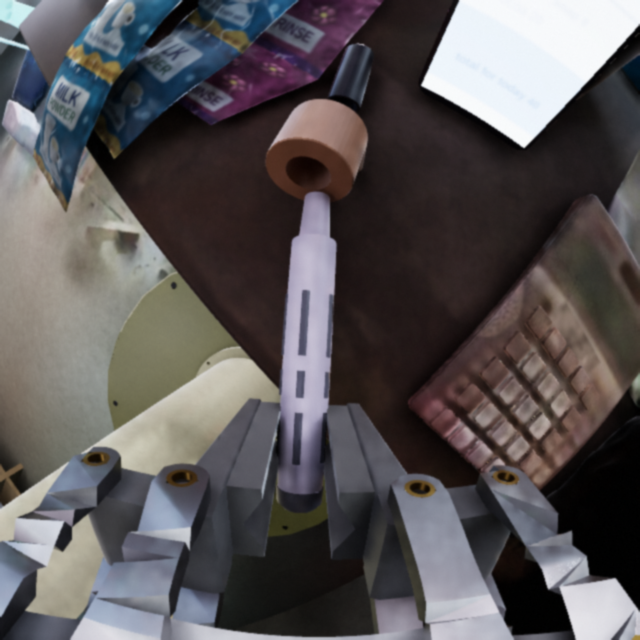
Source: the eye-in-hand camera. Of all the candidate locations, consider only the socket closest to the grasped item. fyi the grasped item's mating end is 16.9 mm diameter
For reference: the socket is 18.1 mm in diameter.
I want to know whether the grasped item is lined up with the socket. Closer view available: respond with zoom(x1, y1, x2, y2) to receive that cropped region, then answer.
zoom(140, 110, 410, 380)
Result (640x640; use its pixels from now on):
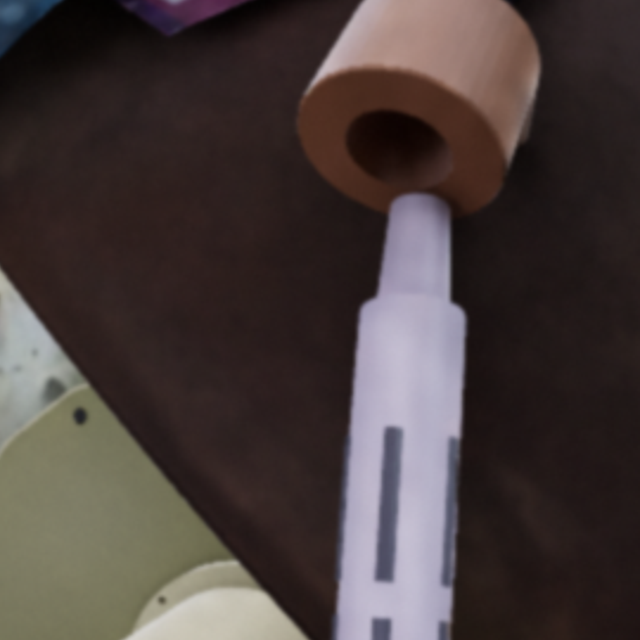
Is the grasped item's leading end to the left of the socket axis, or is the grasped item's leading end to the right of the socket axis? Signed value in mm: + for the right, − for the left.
+7.1
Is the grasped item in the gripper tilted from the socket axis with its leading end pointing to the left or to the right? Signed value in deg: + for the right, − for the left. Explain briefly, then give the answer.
Leading end at [420, 208]
50 mm back along its center line: [401, 499]
If it were straight, that would be at [320, 472]
The difference has a component of 87.9 px to the right
At about 6.77 px/mm, that's 87.9 / 6.77 = 13.0 mm
Its tail end leans asin(13.0 / 50) = 15° that way, so its leading end points to the left
Answer: -15
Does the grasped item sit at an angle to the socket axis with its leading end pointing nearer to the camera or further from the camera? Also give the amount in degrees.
nearer, 6 degrees
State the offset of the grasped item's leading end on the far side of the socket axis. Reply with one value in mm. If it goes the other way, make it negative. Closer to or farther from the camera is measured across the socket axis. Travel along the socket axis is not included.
+9.7
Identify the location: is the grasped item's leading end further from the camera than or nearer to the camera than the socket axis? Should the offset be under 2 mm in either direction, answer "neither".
further
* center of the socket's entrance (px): [398, 151]
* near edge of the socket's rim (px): [412, 115]
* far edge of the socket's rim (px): [385, 183]
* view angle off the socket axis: 49 degrees
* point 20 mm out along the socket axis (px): [357, 243]
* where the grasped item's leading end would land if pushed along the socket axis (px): [423, 200]
